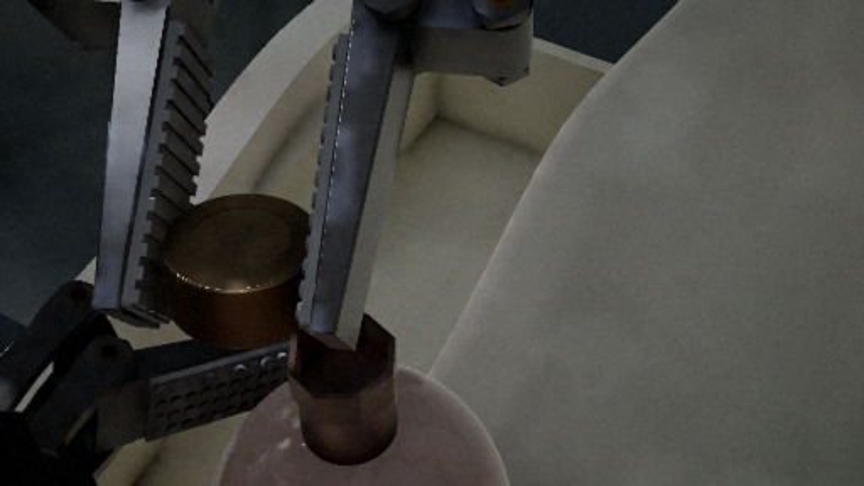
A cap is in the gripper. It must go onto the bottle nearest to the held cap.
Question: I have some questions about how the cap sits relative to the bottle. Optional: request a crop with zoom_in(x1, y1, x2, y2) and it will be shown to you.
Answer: zoom_in(110, 76, 520, 486)
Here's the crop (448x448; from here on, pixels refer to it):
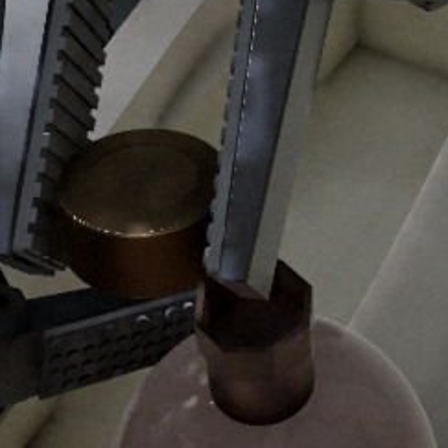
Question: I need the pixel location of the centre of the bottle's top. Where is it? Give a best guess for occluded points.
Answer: (252, 304)
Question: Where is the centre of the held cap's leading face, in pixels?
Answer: (149, 242)
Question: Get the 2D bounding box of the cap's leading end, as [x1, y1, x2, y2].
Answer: [64, 190, 233, 300]
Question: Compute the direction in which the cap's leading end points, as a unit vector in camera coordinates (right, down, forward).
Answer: [-0.02, 0.78, 0.62]
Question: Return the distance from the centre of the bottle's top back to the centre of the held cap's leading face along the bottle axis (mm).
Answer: 25.4
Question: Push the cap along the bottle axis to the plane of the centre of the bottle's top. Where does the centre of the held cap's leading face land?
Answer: (166, 326)
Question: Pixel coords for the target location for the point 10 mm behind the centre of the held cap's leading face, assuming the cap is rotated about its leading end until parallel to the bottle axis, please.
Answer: (141, 204)
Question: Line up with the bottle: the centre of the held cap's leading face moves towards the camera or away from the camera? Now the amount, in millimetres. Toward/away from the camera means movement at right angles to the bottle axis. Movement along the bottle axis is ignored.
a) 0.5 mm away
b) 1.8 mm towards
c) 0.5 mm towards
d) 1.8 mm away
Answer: d
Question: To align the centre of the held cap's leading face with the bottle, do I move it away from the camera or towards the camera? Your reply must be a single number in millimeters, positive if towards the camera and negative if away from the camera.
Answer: -1.8
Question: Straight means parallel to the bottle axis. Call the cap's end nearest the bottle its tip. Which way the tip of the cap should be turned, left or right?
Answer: It should be turned to the right.
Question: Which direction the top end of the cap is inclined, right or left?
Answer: It is inclined to the right.
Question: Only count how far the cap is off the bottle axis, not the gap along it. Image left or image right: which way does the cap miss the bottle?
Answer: Image left
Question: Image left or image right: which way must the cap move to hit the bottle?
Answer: Image right
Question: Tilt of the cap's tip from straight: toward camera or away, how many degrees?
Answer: Toward, 10°
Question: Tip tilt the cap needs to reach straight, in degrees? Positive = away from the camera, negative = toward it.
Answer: +10°
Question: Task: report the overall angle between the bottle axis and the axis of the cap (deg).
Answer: 10
